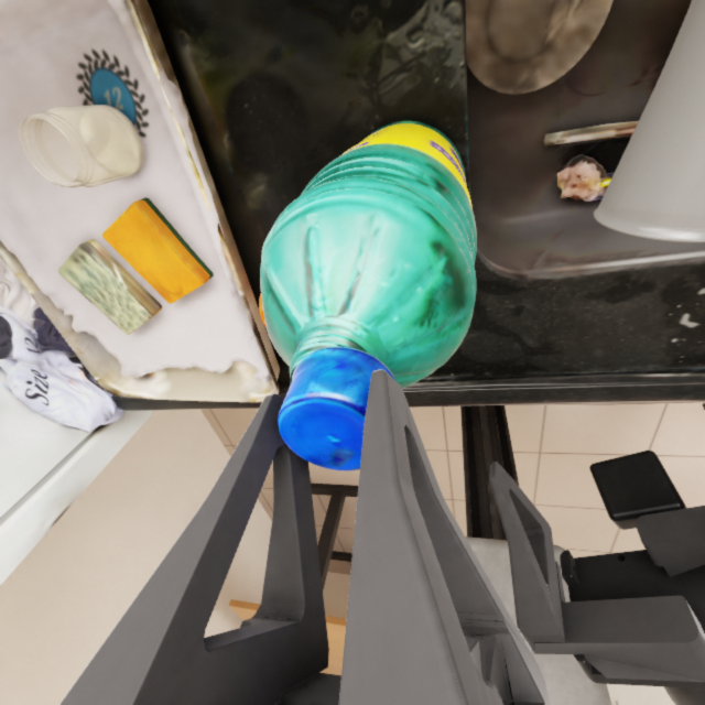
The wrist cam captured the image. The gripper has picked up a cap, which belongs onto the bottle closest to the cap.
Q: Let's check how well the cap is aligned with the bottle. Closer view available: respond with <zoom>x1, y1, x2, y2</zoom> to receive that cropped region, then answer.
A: <zoom>240, 270, 470, 500</zoom>
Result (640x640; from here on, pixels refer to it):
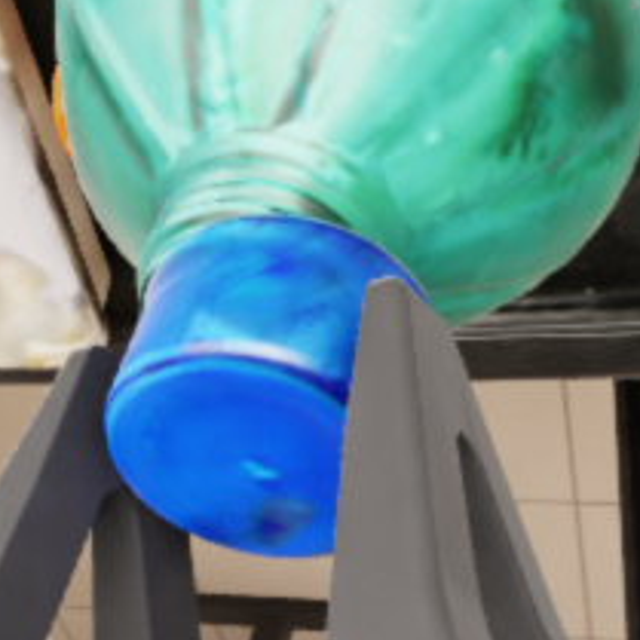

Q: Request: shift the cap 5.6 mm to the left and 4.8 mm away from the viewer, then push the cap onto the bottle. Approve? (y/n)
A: Yes. It's already straight, so go ahead.

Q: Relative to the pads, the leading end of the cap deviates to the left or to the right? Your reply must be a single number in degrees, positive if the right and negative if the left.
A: 0

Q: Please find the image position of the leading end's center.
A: (293, 331)

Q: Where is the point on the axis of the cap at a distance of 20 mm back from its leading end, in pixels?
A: (253, 465)

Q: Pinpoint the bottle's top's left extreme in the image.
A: (135, 295)

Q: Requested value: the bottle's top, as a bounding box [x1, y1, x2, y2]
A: [134, 242, 354, 412]

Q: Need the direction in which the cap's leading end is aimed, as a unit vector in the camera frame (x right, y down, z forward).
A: [0.19, -0.59, 0.78]

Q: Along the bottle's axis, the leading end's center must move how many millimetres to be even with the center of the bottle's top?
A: 1.7 mm

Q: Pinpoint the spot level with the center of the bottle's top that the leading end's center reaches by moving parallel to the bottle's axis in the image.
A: (296, 321)

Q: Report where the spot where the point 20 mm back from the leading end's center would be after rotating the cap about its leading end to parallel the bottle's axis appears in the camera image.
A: (250, 464)
